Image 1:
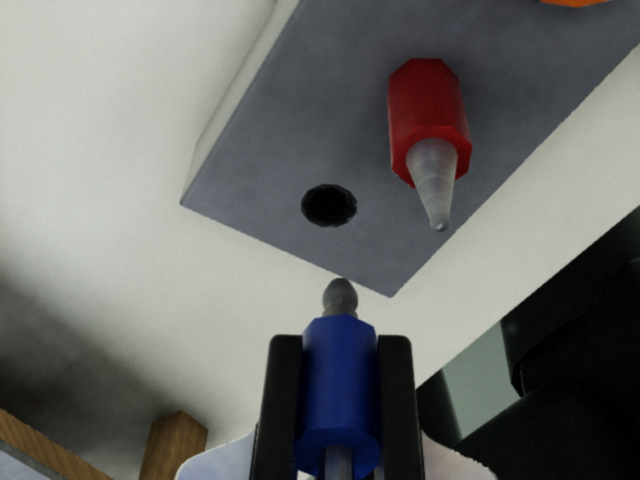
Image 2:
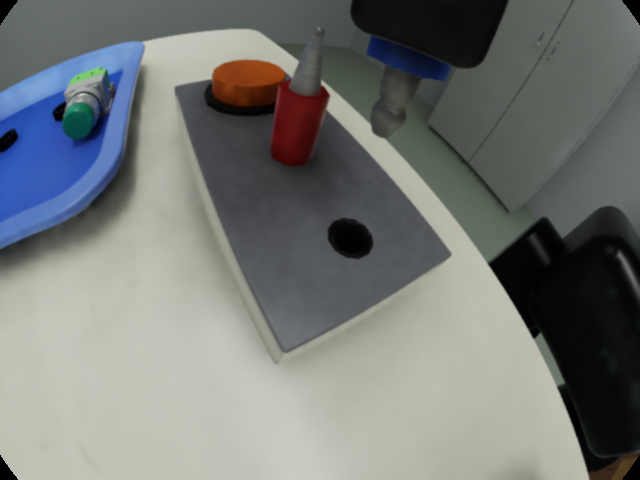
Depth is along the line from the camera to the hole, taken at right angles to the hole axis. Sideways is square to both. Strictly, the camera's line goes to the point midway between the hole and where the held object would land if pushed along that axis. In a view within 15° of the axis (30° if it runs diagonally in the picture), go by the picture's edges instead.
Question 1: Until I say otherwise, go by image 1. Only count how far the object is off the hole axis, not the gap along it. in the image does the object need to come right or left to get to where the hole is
left

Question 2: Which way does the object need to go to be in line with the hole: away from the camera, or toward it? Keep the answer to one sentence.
It needs to go away from the camera.

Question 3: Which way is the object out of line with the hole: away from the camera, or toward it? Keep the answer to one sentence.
It is out of line toward the camera.

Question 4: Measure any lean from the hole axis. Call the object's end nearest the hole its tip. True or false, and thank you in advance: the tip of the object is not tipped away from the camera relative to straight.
False
